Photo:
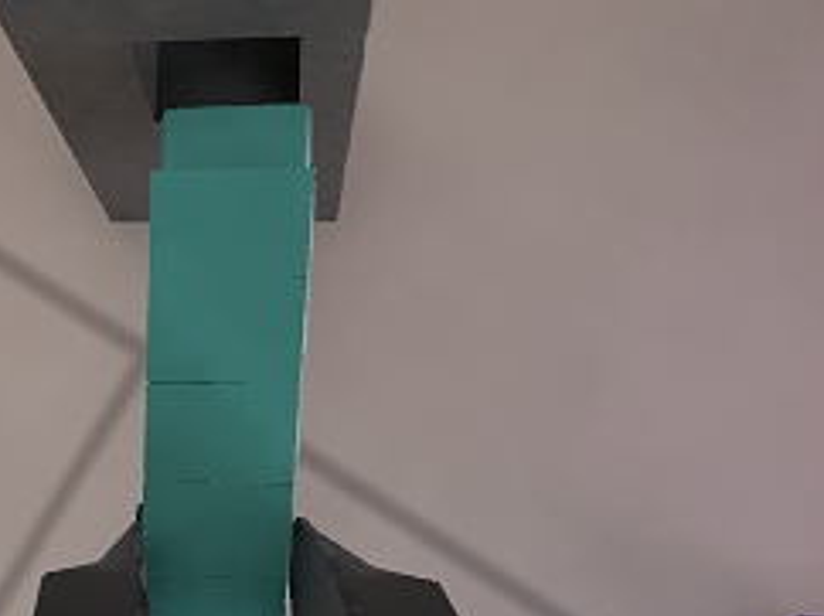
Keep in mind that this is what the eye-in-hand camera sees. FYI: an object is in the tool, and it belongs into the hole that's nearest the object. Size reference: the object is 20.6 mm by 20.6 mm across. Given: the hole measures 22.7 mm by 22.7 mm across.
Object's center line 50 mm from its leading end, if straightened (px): (218, 505)
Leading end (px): (241, 131)
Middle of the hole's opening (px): (220, 83)
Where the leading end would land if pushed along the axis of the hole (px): (246, 49)
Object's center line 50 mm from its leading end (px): (223, 504)
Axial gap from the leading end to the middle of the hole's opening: 10.1 mm
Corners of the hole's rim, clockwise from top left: (128, 41), (301, 35), (298, 119), (154, 122)
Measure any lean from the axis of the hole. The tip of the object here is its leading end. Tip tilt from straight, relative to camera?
5° toward the camera.
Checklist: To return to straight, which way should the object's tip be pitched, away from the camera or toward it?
The tip should be pitched 5° away from the camera.
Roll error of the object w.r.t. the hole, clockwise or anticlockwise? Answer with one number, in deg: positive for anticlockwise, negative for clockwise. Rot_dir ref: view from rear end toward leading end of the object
1
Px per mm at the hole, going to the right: 6.9
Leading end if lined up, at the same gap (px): (216, 158)
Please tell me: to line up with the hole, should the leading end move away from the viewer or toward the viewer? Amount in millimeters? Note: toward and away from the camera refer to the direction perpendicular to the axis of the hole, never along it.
Away, 8.9 mm
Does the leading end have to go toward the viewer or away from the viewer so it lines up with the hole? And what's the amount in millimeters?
Away, 8.9 mm
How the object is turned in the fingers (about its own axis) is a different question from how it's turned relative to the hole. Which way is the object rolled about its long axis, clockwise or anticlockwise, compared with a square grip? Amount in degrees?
Anticlockwise, 10 degrees
